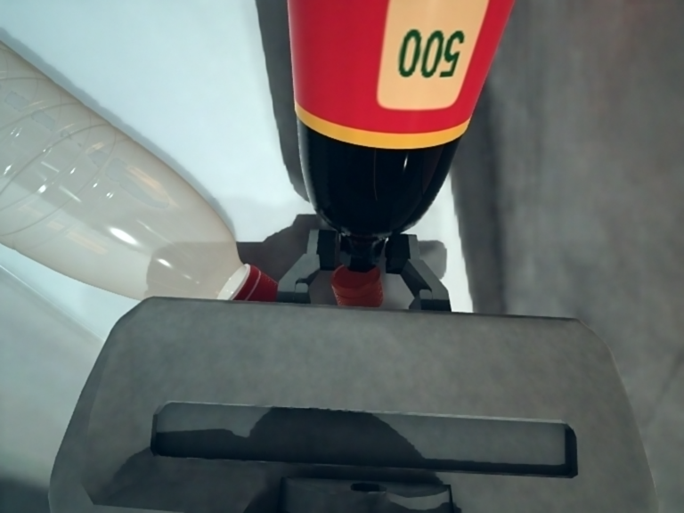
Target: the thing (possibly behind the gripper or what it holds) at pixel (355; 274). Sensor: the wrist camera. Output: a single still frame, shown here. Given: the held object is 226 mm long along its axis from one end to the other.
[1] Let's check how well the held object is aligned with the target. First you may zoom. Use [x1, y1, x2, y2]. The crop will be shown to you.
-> [230, 100, 450, 320]
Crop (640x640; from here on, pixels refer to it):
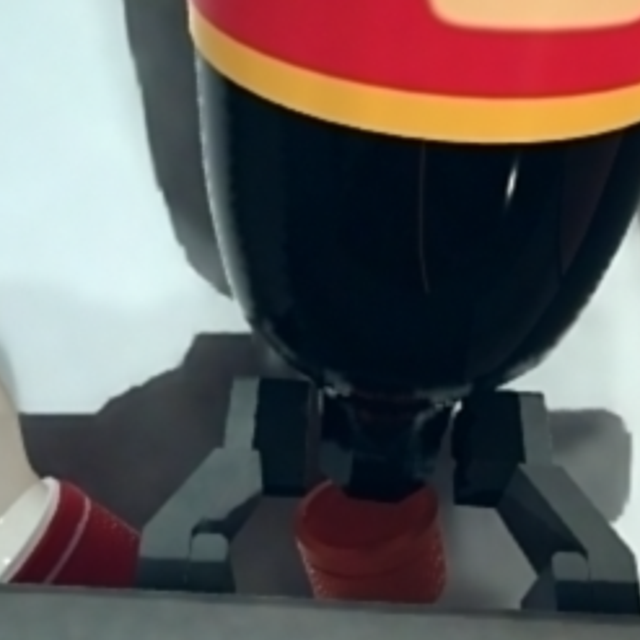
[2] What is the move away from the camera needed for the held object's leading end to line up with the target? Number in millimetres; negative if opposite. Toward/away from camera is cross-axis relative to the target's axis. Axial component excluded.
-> -7.9
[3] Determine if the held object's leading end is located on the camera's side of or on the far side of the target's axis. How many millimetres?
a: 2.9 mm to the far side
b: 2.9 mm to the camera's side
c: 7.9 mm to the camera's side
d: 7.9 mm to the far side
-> d
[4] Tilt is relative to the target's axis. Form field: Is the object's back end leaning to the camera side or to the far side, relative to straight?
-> The back end leans 16.4° to the camera side.
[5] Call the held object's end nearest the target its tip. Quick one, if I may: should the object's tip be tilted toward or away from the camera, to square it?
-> Toward
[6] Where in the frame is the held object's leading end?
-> (376, 458)
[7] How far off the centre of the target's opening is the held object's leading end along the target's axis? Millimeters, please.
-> 6.2 mm
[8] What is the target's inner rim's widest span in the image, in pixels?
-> 123
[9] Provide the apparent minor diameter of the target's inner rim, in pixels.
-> 74
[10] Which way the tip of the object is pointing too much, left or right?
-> It points too much to the left.
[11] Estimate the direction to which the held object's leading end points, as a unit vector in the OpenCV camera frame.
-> [-0.05, 0.67, 0.74]
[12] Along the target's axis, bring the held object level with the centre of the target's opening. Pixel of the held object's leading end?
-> (381, 482)
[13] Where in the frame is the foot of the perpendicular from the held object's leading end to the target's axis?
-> (358, 484)
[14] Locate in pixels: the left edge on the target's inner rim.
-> (303, 521)
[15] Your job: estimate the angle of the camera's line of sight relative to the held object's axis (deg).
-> 42.5
